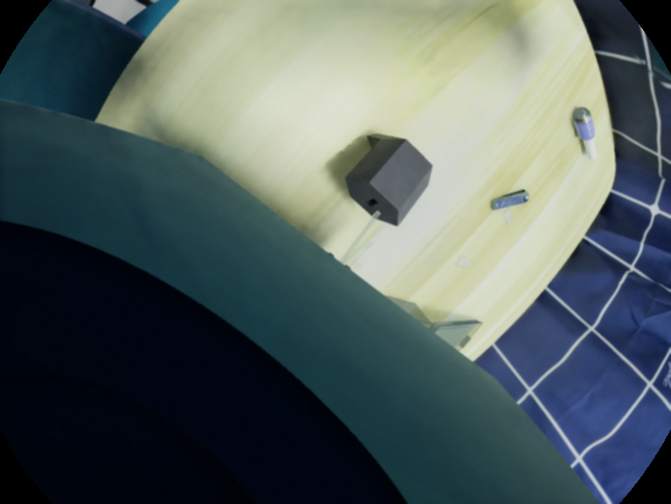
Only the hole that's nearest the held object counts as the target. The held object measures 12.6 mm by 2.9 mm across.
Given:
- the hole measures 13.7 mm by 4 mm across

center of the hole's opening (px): (371, 202)
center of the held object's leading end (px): (378, 212)
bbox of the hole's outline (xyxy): [365, 198, 378, 206]
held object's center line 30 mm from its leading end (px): (348, 252)
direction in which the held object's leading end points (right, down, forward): [0.61, -0.79, 0.00]
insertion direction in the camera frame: [0.63, -0.77, 0.14]
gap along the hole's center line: 3 mm
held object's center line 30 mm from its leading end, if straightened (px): (347, 251)
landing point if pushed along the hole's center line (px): (380, 209)

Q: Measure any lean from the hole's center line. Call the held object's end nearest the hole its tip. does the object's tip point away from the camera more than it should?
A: no

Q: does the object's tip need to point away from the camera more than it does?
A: yes

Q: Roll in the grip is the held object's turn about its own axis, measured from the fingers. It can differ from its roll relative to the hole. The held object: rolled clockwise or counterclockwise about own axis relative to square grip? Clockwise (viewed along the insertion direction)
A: counterclockwise

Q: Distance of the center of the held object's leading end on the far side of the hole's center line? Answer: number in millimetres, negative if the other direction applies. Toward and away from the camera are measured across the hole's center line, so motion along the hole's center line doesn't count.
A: 0

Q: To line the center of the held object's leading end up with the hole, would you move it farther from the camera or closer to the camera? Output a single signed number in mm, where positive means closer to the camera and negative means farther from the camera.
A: 0

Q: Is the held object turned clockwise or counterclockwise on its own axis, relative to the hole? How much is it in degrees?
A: counterclockwise, 11 deg
